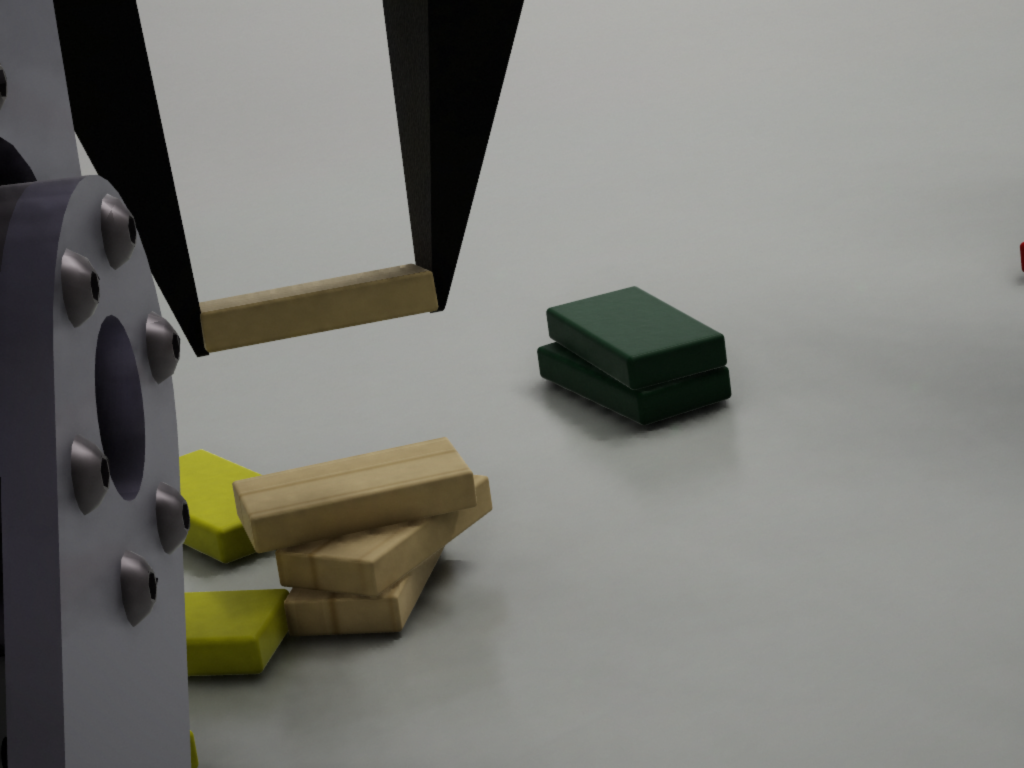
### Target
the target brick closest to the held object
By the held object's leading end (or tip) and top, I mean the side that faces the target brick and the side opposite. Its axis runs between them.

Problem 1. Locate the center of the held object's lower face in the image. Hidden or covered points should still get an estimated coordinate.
[316, 326]
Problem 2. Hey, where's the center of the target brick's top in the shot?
[350, 475]
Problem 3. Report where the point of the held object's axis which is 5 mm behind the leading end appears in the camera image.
[311, 298]
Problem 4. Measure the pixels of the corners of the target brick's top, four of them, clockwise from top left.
[229, 480], [447, 434], [474, 471], [249, 519]
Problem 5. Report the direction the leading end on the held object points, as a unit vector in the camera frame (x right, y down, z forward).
[0.16, 0.98, 0.13]
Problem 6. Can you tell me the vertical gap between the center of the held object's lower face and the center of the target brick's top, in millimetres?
30.2
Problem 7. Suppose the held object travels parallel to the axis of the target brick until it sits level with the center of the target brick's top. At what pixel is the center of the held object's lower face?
[342, 490]
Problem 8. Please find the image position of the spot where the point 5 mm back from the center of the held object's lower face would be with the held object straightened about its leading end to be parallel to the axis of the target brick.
[312, 299]
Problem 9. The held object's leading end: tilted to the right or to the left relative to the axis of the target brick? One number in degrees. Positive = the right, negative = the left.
+1.0
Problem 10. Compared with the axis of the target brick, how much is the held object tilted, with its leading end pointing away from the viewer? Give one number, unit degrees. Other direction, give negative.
-11.7
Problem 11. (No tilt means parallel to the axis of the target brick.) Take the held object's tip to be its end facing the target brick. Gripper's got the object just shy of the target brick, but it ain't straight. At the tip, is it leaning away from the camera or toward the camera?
Toward
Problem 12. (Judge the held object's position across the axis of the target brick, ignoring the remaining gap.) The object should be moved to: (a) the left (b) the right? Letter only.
b
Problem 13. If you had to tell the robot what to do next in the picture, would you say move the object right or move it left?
I'd say move it right.
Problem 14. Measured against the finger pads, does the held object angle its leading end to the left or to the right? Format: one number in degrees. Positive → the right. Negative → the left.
0.0
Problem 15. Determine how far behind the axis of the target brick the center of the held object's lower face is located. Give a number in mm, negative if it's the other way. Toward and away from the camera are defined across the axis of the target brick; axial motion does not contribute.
-6.4
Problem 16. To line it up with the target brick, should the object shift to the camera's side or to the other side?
the other side
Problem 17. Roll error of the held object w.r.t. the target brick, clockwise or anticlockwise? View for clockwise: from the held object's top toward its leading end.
clockwise
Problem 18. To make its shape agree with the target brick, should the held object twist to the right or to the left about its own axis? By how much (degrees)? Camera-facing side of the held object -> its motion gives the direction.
1.8° right
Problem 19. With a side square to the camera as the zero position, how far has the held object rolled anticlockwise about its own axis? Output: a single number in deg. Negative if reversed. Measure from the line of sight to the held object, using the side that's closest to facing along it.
+6.2
